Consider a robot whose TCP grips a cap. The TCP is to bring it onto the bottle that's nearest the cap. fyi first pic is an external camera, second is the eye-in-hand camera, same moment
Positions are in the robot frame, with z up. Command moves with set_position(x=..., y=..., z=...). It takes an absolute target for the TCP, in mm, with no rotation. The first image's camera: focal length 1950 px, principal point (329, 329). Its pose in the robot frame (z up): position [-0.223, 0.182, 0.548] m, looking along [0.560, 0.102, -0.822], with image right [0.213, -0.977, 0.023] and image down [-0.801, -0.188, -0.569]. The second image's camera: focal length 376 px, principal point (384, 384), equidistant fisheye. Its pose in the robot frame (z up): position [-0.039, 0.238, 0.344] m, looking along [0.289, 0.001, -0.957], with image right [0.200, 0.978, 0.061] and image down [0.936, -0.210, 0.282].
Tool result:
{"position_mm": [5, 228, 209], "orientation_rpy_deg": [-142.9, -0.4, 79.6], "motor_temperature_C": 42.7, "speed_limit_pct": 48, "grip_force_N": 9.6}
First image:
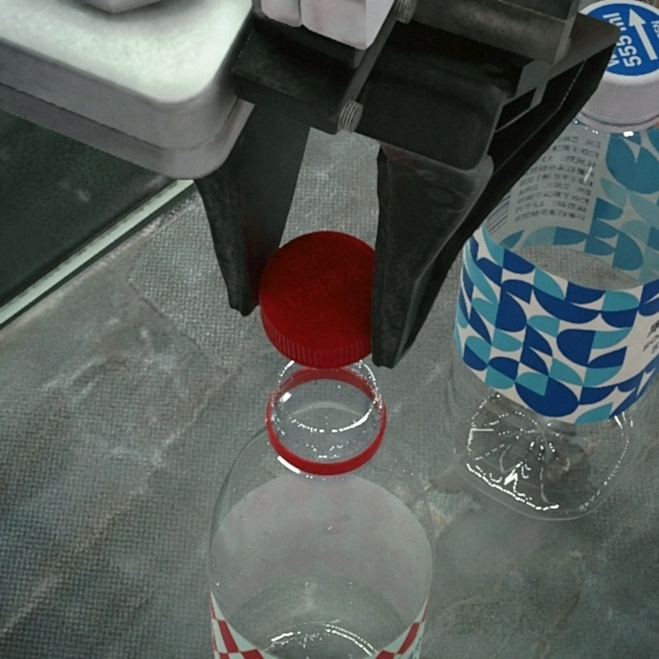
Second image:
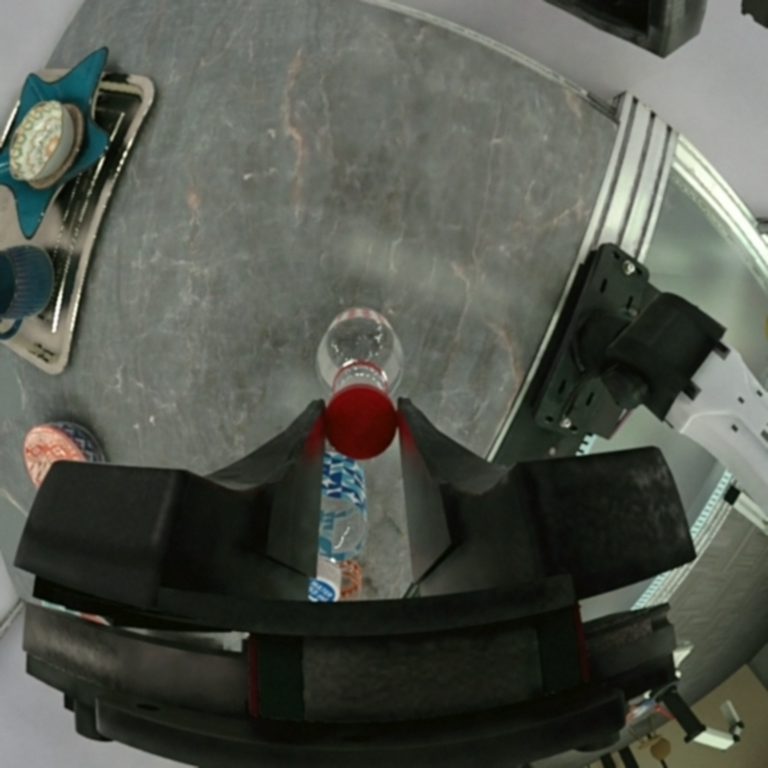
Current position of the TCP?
[5, 228, 209]
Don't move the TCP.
set_position(x=5, y=228, z=209)
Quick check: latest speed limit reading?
48%
